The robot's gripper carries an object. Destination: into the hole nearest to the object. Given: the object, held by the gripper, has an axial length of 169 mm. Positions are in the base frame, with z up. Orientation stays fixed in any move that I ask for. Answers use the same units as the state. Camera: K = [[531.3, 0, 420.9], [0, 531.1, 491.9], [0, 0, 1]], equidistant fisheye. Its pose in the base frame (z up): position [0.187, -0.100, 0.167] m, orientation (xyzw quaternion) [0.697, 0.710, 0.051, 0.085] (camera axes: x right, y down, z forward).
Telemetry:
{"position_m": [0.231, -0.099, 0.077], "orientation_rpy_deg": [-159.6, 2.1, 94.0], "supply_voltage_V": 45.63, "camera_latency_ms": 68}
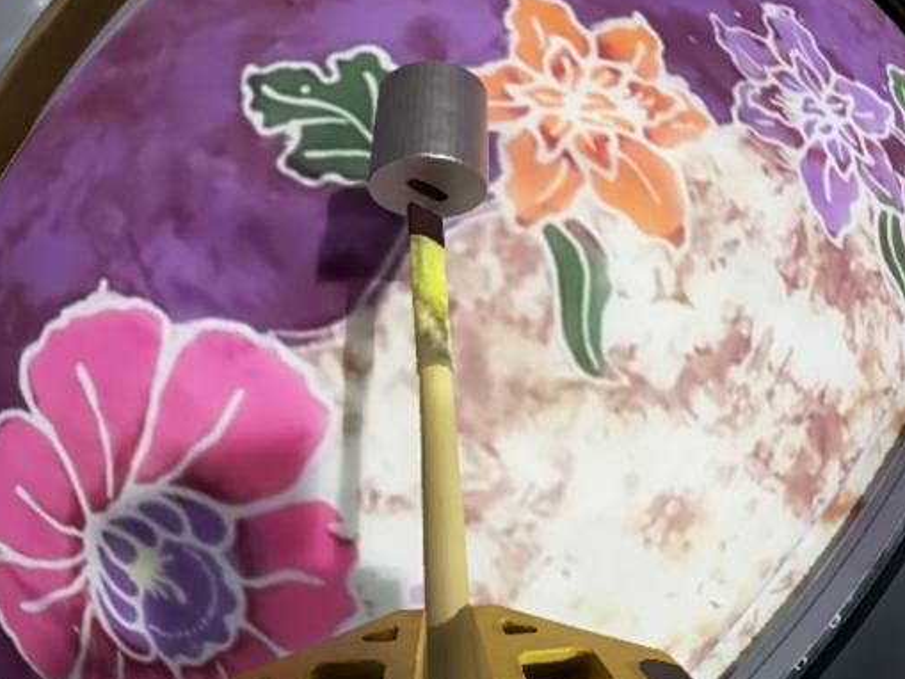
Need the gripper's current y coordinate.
-0.099 m
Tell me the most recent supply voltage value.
45.63 V
